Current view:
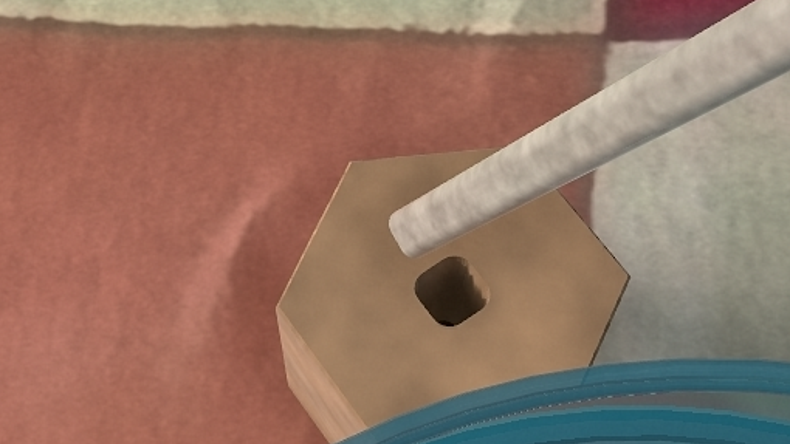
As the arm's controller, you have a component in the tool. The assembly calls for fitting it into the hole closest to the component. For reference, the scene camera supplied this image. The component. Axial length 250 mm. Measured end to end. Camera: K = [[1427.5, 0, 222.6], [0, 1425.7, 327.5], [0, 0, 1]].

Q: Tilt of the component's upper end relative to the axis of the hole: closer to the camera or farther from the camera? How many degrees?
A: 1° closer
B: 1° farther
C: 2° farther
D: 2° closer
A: D

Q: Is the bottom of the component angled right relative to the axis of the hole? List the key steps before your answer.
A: Bottom at (413, 231)
50 mm back along its center line: (645, 104)
If it were straight, that would be at (432, 40)
The difference has a component of 222.1 px right
At about 10.32 px/mm, that's 222.1 / 10.32 = 21.5 mm
Its upper end leans asin(21.5 / 50) = 25° that way, so its bottom points left
Answer: no

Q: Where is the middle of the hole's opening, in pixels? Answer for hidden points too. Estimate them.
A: (452, 291)

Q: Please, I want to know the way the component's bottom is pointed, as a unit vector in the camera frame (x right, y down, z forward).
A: [-0.34, 0.19, 0.92]

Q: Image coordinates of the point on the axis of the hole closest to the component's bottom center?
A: (462, 236)

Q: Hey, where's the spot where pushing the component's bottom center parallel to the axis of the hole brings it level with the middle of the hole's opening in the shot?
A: (407, 286)
